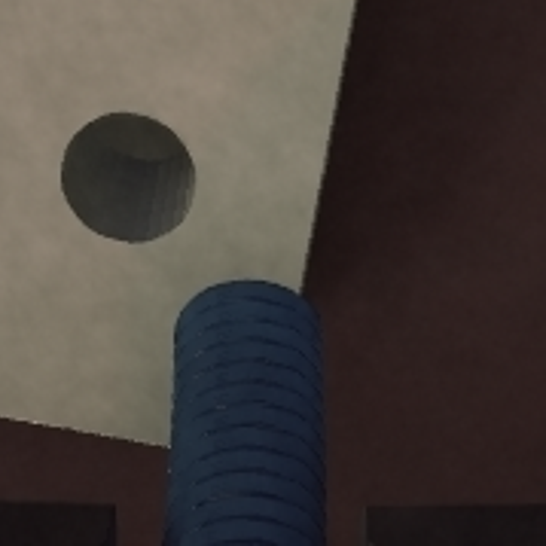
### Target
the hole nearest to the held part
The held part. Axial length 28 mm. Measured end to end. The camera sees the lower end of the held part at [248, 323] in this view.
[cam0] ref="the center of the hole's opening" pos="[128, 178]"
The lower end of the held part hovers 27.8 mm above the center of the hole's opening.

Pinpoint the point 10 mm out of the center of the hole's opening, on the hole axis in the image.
[116, 233]

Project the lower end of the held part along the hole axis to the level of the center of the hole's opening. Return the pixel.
[255, 149]

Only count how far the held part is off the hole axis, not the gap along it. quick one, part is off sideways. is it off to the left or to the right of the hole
to the right

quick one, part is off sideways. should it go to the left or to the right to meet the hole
to the left

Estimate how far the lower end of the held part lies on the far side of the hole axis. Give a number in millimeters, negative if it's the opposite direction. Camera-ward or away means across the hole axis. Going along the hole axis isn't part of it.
-3.3

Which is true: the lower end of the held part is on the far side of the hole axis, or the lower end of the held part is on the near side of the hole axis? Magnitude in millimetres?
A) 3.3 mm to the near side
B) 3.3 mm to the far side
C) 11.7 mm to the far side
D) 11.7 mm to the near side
A

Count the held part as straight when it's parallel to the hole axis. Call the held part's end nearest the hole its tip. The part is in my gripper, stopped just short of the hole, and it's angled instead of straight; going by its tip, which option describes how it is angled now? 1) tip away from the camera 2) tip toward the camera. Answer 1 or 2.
2

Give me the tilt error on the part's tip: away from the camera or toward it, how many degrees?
Toward the camera, 23.7°
